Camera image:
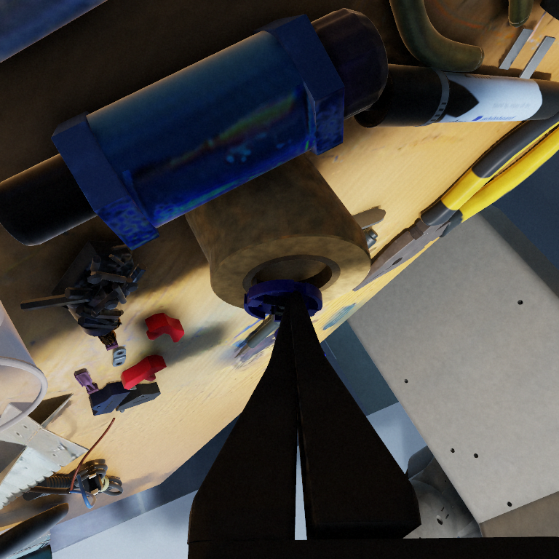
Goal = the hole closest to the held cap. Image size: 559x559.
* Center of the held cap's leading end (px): (282, 284)
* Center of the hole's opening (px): (291, 279)
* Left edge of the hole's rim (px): (251, 285)
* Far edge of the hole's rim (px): (293, 296)
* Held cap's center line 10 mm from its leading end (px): (283, 310)
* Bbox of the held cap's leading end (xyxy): [252, 277, 312, 291]
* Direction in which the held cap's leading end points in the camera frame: [-0.01, -0.89, 0.46]
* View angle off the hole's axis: 63 degrees
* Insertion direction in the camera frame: [-0.12, -0.88, 0.45]
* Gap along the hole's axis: 2.9 mm
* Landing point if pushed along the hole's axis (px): (281, 277)
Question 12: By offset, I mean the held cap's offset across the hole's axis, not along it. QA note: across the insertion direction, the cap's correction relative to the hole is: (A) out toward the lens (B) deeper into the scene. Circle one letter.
B
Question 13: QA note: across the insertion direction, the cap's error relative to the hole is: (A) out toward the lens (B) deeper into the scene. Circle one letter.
A
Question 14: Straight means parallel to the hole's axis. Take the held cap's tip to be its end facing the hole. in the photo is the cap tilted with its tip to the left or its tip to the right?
right
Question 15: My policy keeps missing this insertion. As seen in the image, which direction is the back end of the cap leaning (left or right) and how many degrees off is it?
Left, 6 degrees
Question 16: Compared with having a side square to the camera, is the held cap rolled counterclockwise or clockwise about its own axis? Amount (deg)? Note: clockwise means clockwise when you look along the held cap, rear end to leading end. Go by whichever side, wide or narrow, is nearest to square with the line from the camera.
Clockwise, 24 degrees
